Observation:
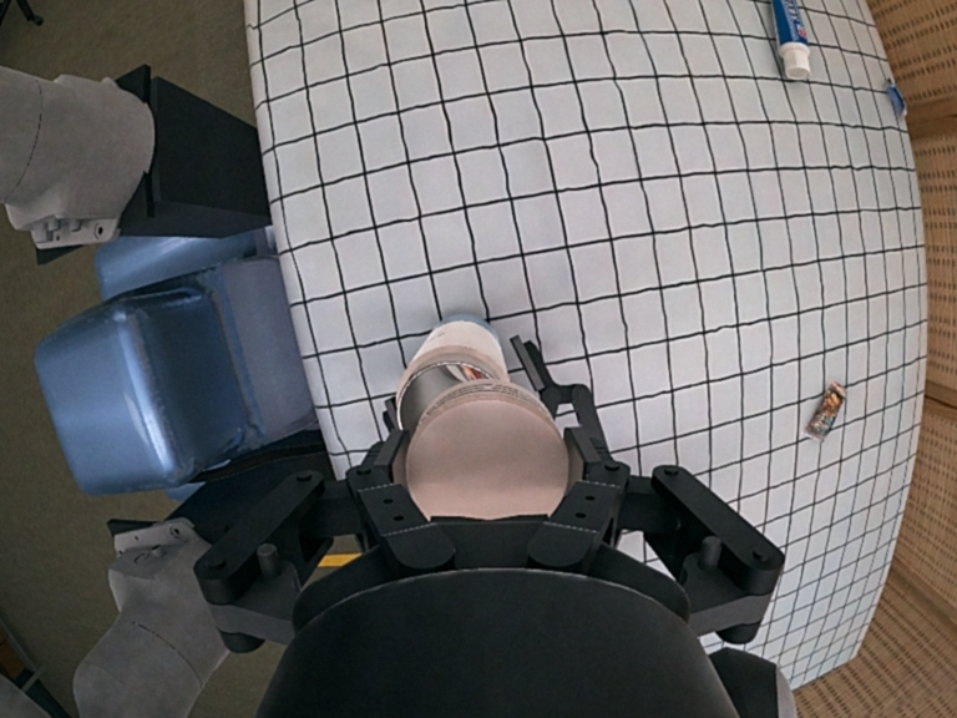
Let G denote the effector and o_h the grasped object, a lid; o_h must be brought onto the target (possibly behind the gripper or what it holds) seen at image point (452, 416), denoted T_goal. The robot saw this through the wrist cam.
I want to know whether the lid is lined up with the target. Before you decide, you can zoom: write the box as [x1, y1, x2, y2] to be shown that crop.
[370, 310, 640, 580]
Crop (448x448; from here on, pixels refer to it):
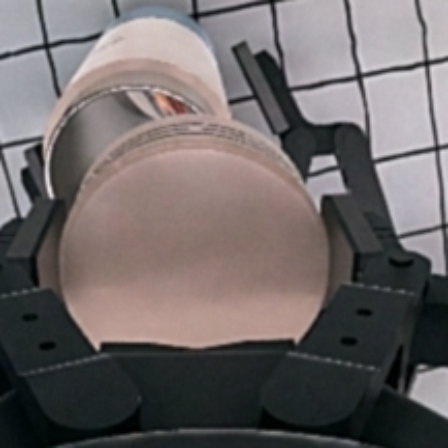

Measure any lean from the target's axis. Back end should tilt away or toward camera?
away

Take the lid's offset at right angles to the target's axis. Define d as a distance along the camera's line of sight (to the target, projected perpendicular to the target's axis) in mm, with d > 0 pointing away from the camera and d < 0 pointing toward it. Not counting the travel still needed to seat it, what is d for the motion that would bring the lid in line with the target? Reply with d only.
-5.3

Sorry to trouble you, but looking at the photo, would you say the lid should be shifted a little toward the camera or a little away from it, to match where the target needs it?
toward
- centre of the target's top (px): (136, 176)
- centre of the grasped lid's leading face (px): (193, 231)
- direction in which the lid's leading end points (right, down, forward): [0.00, -0.17, 0.99]
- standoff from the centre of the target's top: 25.9 mm
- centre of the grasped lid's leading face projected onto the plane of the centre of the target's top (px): (191, 196)
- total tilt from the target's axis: 2.6°
